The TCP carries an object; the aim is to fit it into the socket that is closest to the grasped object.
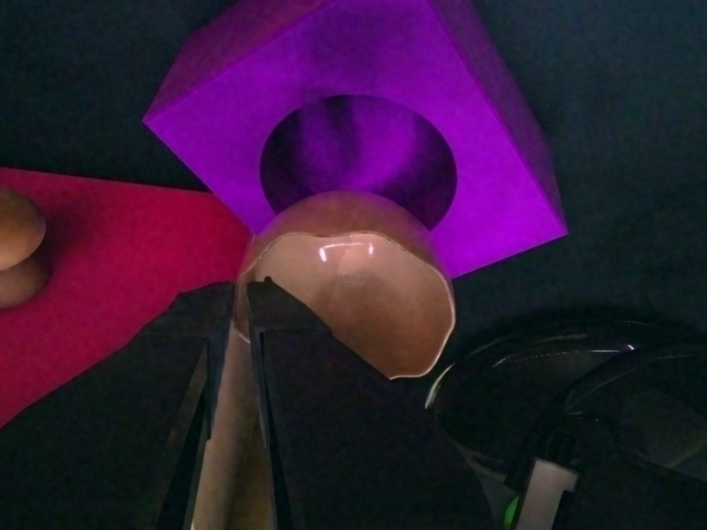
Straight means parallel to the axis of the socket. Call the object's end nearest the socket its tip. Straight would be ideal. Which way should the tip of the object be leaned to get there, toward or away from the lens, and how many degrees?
Toward the lens, 5°
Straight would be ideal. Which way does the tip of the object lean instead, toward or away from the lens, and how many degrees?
Away from the lens, 5°
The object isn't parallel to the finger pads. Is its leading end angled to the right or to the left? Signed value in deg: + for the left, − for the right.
-10
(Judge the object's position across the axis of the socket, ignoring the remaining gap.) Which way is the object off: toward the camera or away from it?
Away from the camera, 11.3 mm.
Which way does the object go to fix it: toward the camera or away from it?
Toward the camera, 11.3 mm.
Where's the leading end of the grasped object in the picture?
(353, 231)
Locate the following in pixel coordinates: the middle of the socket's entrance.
(357, 182)
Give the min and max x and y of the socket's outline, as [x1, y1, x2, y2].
[259, 94, 457, 253]
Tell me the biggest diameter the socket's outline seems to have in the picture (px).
198 px
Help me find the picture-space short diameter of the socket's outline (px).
157 px
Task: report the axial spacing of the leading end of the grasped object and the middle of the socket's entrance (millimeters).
4.2 mm
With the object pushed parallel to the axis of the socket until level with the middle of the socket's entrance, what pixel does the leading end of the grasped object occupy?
(354, 219)
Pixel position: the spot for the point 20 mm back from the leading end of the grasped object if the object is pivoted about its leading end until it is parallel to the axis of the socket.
(345, 293)
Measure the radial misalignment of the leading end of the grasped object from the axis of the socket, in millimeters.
11.3 mm
